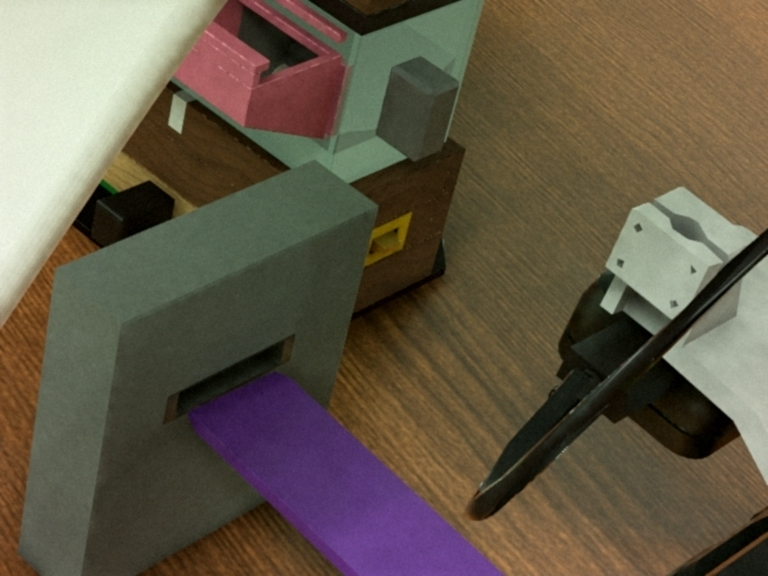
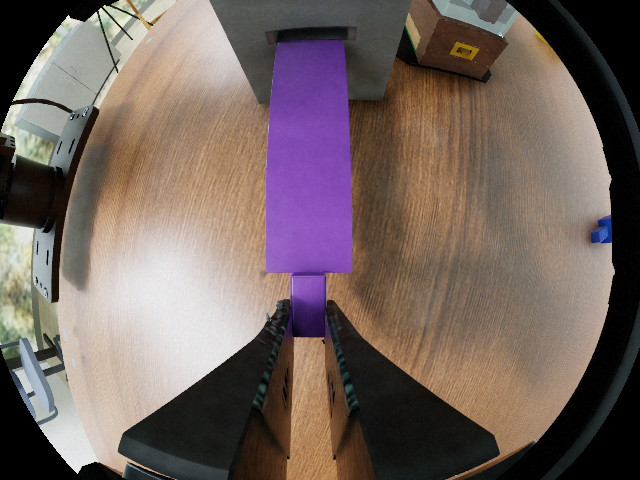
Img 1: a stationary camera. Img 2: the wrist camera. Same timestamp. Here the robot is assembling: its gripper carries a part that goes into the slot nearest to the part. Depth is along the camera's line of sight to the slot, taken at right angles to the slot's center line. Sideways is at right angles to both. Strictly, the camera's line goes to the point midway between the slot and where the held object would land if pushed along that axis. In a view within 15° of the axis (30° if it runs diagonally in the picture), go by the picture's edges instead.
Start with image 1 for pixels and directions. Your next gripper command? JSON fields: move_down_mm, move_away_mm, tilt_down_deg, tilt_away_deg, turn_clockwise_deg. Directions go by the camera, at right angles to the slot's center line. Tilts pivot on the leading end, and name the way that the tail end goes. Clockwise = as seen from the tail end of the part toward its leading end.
{"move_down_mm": -2.8, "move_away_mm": -2.3, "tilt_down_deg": -3, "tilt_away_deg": -4, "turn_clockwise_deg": -3}

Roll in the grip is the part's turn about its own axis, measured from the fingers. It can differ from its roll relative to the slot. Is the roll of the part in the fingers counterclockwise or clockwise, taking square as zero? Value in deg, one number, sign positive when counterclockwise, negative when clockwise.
+1.5
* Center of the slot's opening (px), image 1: (230, 378)
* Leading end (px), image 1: (231, 392)
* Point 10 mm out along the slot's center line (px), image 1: (257, 399)
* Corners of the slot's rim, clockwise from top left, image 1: (179, 393), (285, 340), (279, 363), (174, 417)
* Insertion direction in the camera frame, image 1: [-0.71, -0.53, 0.45]
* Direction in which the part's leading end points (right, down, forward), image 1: [-0.69, -0.60, 0.40]
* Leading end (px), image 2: (310, 40)
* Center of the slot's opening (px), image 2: (310, 34)
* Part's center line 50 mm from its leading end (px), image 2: (308, 117)
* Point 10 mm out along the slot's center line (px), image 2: (310, 44)
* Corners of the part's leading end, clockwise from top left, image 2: (278, 40), (342, 39), (341, 42), (279, 43)
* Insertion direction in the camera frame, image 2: [0.00, -1.00, 0.07]
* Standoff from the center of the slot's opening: 1.7 mm
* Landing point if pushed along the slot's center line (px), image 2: (310, 39)
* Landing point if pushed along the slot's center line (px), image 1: (227, 389)

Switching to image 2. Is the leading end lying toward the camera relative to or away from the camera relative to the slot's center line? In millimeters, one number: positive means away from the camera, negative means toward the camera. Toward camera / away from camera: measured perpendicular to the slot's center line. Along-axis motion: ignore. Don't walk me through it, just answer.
+3.6

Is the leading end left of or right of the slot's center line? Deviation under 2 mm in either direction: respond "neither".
neither
